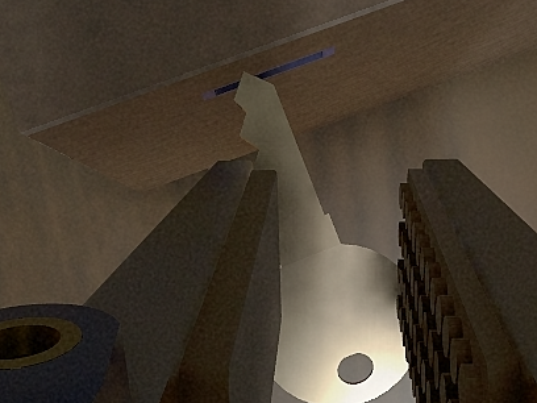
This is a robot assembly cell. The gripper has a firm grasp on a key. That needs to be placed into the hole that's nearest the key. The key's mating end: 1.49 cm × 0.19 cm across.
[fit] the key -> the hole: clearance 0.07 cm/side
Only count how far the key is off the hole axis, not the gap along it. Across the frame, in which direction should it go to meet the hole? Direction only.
right
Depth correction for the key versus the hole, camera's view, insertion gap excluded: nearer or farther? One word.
farther
